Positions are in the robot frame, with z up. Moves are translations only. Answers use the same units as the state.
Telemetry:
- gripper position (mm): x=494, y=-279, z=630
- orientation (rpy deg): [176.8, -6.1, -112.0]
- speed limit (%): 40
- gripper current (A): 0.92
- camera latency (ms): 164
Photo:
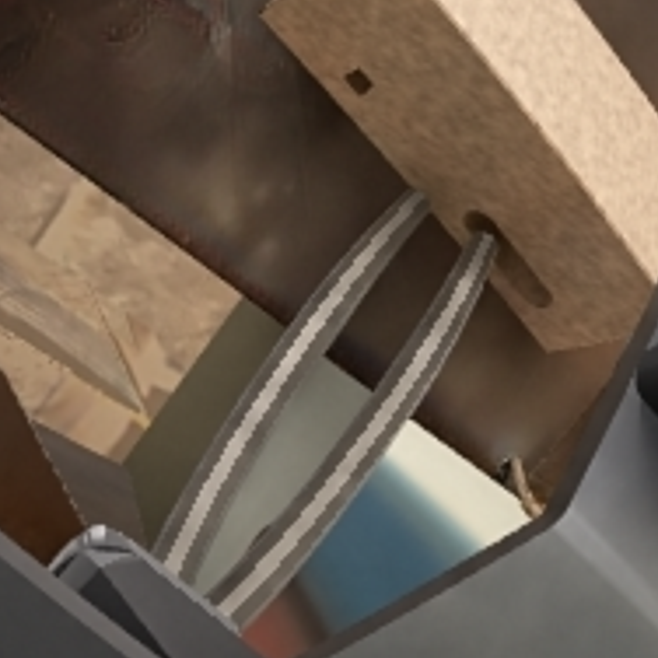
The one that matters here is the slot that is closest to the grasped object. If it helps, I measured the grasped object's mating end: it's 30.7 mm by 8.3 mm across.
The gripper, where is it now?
x=494, y=-279, z=630
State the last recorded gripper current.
0.92 A
